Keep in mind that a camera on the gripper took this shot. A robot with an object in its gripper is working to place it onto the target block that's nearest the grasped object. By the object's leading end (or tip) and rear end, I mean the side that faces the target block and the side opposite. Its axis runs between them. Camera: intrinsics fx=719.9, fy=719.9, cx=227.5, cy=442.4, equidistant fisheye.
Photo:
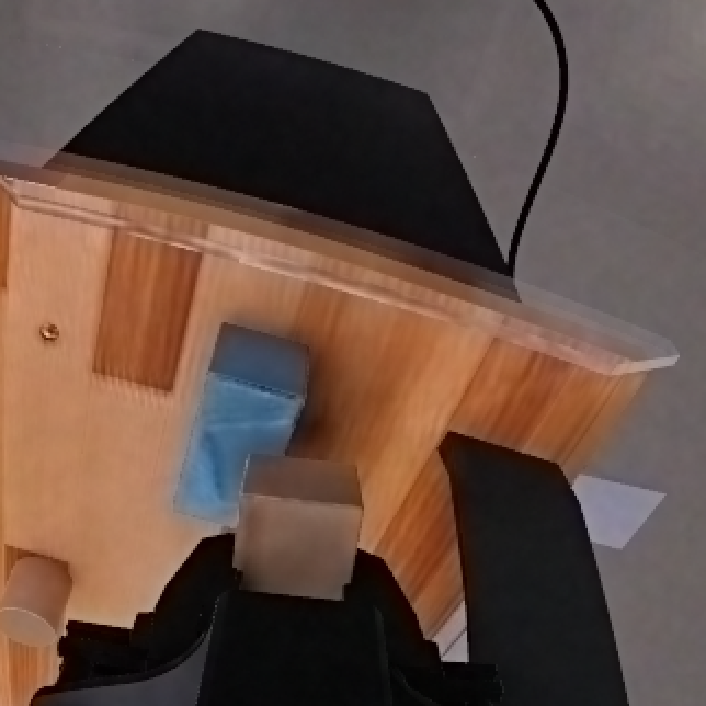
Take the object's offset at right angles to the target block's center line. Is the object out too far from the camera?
Yes

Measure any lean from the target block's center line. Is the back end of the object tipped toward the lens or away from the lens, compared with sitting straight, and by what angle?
Toward the lens, 21.9°

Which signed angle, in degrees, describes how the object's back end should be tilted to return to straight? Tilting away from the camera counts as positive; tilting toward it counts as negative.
+21.9°

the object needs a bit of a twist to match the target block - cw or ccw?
cw

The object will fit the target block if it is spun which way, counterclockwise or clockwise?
clockwise

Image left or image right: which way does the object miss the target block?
Image right

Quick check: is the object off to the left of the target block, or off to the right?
It's off to the right.

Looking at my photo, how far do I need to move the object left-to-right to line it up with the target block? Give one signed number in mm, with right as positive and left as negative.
-20.6 mm
